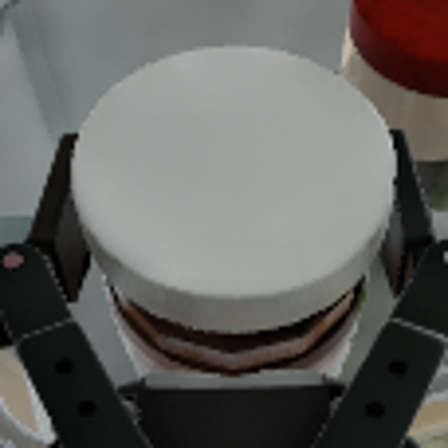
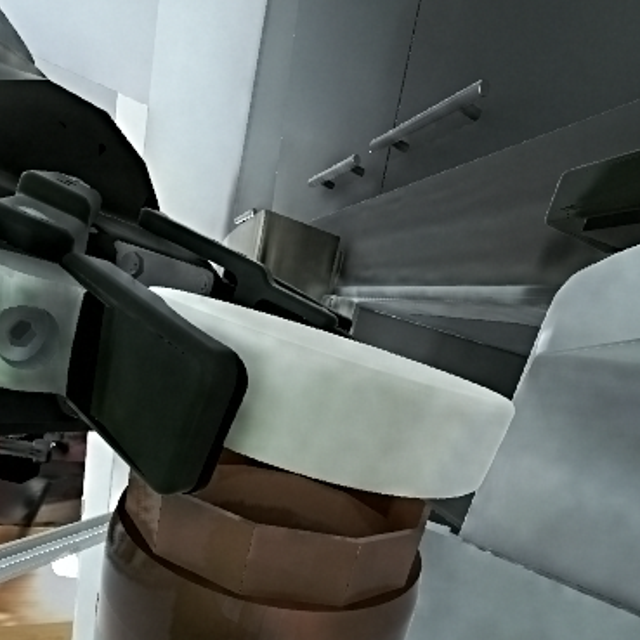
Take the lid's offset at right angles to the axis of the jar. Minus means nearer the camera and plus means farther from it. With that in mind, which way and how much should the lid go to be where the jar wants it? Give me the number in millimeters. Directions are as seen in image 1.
-2.6 mm
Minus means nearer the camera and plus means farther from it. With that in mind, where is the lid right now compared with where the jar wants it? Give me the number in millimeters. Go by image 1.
+2.6 mm
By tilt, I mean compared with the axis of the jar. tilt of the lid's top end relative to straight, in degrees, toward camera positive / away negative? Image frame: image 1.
-4°
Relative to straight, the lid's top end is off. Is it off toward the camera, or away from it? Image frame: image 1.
away
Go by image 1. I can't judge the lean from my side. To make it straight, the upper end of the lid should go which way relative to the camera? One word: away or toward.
toward
